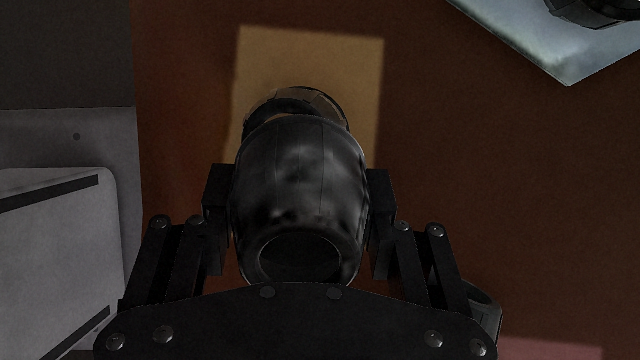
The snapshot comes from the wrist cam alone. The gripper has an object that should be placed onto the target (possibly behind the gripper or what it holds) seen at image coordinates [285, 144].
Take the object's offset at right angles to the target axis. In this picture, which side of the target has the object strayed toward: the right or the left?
It has strayed toward the right.

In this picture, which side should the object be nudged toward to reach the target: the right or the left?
It should be nudged toward the left.

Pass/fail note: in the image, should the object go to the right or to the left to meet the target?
To the left

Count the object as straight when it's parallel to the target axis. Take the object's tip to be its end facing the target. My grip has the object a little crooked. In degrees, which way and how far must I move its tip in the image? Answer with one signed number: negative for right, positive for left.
-5.7°

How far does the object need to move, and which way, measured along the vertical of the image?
9.1 mm toward the top

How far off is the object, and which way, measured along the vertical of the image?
9.1 mm toward the bottom

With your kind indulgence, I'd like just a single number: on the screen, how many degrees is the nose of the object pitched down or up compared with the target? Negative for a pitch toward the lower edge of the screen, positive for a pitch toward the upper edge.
+27.4°
